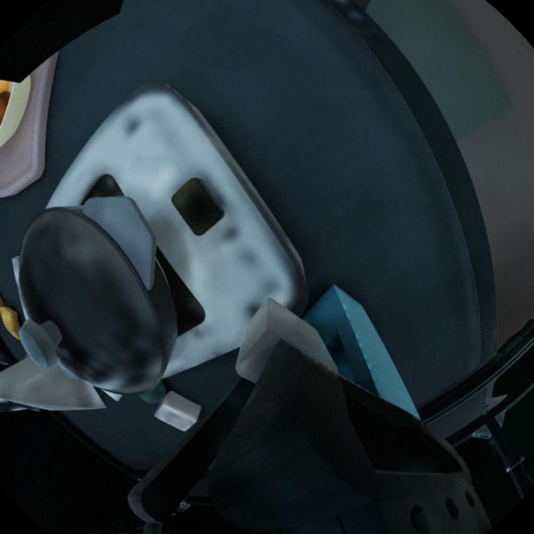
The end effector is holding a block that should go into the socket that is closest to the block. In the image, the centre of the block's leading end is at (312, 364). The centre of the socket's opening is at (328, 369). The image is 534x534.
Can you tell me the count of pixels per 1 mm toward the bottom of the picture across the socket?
2.0

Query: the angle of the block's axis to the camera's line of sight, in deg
58°

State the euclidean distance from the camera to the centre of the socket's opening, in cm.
12.3 cm

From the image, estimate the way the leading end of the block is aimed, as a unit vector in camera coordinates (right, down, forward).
[0.80, 0.58, 0.18]

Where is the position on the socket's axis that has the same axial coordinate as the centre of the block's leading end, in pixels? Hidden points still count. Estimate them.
(316, 362)

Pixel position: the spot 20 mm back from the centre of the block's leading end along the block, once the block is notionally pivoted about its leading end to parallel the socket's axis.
(280, 345)

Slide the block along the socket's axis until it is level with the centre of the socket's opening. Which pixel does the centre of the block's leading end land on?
(324, 371)

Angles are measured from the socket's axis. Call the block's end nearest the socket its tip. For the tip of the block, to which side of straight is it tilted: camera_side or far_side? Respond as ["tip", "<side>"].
["tip", "far_side"]

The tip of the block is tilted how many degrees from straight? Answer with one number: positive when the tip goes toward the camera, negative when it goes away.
-2°

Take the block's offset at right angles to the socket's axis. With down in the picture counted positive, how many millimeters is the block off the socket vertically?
1.7 mm

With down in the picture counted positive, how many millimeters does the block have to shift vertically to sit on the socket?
-1.7 mm

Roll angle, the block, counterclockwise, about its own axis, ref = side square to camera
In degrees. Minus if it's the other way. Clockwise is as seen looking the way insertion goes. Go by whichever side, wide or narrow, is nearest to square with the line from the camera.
-23

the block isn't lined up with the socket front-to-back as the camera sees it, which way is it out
back, away from the camera

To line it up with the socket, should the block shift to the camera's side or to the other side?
the camera's side

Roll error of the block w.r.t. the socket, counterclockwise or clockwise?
Counterclockwise

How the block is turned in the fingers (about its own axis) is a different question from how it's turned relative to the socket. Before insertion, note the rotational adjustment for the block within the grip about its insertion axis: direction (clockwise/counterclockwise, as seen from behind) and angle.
Clockwise, 9°
